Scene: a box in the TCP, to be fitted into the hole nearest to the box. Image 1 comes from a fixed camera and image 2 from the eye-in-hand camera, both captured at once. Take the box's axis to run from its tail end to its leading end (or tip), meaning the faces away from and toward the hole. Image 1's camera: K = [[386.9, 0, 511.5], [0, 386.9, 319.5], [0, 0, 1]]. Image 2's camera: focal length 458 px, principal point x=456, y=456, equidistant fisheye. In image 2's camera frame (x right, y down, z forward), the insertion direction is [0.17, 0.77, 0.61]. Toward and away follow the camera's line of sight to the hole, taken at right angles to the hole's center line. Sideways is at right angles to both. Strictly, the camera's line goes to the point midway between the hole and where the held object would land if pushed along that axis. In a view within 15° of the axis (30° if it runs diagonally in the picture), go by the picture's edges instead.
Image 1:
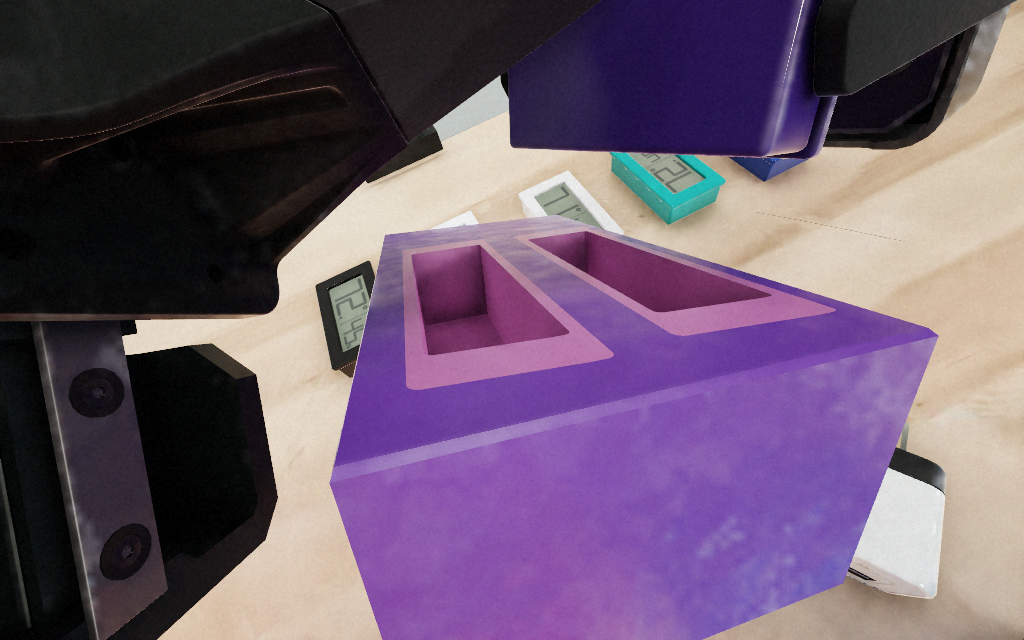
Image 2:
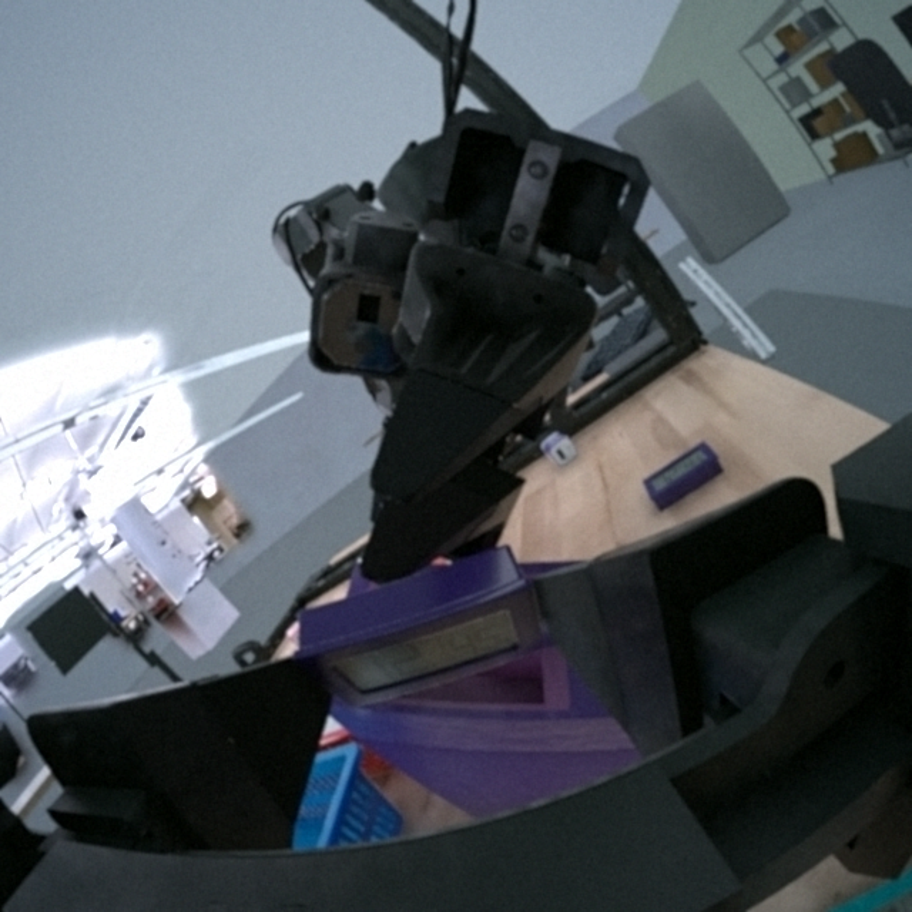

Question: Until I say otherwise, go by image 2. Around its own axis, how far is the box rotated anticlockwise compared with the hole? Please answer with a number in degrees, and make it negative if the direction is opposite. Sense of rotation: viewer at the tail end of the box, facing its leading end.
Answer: +20
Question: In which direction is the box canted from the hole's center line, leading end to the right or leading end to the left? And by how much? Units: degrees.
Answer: right, 4 deg
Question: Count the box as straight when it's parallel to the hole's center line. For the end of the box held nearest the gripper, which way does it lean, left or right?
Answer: left
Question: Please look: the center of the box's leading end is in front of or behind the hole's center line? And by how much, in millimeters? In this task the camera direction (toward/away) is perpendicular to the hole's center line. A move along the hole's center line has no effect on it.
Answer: in front, 3.2 mm
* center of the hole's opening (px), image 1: x=610, y=258
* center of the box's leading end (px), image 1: x=626, y=155
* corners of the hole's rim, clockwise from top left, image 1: x=525, y=238, x=586, y=231, x=774, y=295, x=662, y=316
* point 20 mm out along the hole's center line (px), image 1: x=612, y=150
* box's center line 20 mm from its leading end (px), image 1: x=638, y=23
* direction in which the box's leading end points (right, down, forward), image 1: [0.03, 0.89, 0.45]
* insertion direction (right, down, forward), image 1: [0.07, 0.92, 0.38]
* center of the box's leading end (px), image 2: x=440, y=660
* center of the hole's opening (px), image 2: x=450, y=676
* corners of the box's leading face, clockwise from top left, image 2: x=345, y=664, x=528, y=607, x=545, y=649, x=349, y=708
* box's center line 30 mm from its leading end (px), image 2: x=405, y=606
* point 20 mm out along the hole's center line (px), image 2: x=438, y=648
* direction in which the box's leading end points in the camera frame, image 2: [0.24, 0.75, 0.62]
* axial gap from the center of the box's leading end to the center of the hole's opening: 19.1 mm
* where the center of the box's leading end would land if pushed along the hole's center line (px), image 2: x=452, y=685
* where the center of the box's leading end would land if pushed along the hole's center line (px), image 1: x=622, y=255
